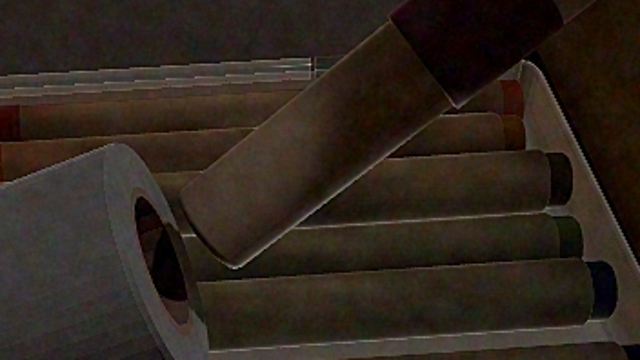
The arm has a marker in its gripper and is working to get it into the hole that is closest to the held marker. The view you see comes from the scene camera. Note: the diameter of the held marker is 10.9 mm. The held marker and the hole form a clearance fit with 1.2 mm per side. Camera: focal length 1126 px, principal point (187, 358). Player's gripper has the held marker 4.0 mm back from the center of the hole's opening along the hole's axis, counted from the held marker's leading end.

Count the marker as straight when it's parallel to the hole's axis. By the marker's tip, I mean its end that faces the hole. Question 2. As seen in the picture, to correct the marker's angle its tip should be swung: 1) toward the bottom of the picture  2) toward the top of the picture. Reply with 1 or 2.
2
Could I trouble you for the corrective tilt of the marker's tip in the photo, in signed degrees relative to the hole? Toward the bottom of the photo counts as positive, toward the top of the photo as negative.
-18.3°
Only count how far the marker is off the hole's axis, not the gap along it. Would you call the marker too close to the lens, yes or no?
No
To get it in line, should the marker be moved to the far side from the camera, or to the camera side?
To the camera side, 4 mm.
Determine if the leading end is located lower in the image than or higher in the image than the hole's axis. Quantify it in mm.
1 mm higher
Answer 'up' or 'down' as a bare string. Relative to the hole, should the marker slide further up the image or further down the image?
down
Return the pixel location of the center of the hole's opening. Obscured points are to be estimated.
(162, 261)
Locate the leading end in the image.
(204, 233)
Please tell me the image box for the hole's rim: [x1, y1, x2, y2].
[134, 196, 189, 325]
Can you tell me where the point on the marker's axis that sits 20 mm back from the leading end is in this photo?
(367, 105)
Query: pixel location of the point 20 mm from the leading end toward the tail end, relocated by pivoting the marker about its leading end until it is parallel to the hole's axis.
(398, 165)
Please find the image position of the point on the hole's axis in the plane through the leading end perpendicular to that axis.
(200, 248)
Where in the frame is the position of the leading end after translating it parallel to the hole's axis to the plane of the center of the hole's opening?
(168, 246)
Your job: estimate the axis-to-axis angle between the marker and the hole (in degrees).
18.4
